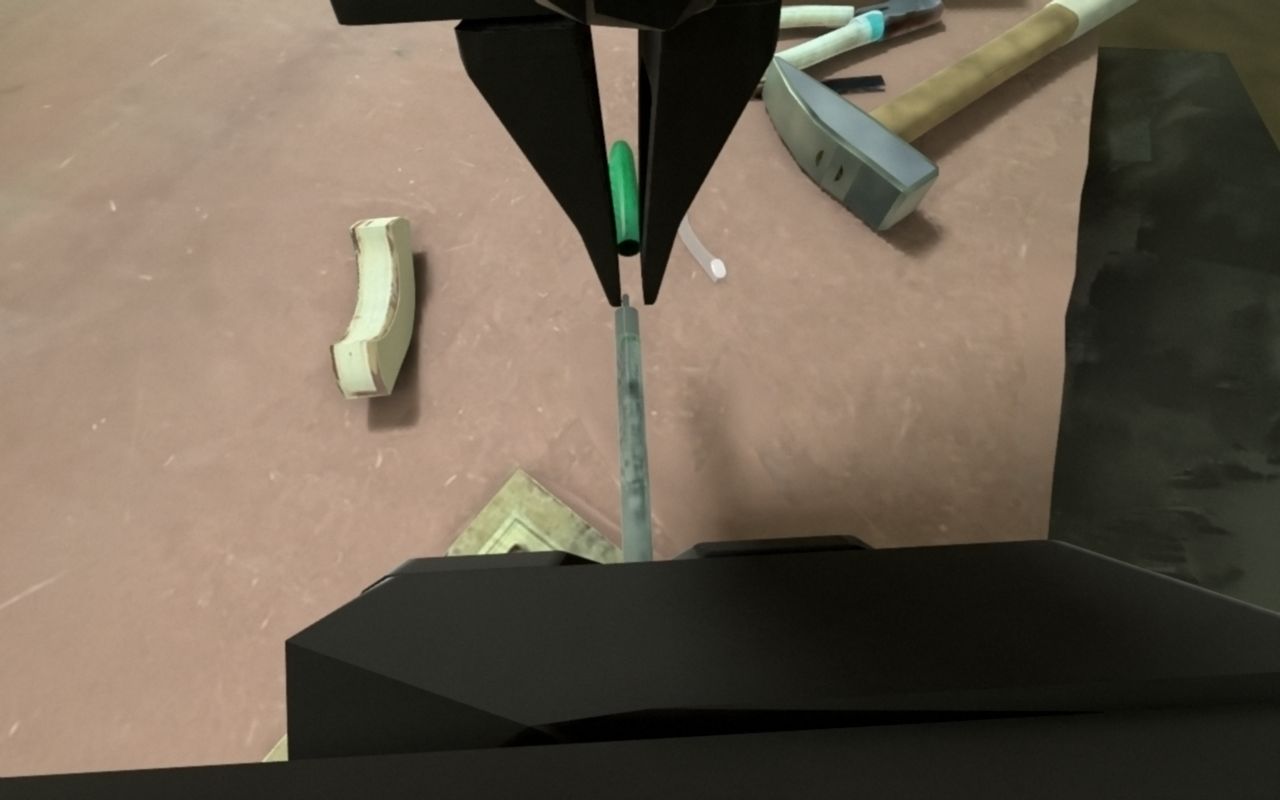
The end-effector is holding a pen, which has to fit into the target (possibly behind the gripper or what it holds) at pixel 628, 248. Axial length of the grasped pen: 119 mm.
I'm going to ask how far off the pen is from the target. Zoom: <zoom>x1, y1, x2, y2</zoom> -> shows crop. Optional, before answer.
<zoom>500, 220, 710, 430</zoom>
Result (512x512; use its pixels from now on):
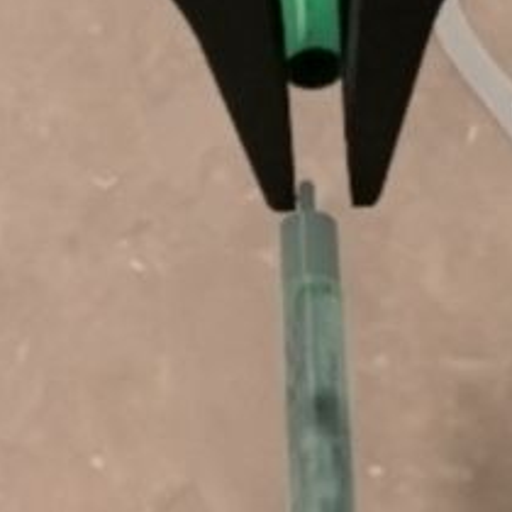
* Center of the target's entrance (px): (313, 68)
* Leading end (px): (306, 181)
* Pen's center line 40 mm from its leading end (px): (319, 468)
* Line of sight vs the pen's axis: 52 deg
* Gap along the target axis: 18 mm
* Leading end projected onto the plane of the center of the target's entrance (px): (297, 66)
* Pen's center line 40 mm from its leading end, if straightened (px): (327, 474)

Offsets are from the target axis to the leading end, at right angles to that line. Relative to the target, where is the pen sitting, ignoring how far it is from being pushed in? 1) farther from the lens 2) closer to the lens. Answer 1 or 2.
2

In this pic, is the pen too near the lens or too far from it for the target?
Too near

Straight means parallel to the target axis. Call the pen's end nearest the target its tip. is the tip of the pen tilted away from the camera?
yes

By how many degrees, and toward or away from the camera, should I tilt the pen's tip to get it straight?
3 degrees, toward the camera.

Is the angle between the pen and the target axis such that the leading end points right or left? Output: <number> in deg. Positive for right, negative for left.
1

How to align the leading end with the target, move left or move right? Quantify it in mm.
Right, 2 mm
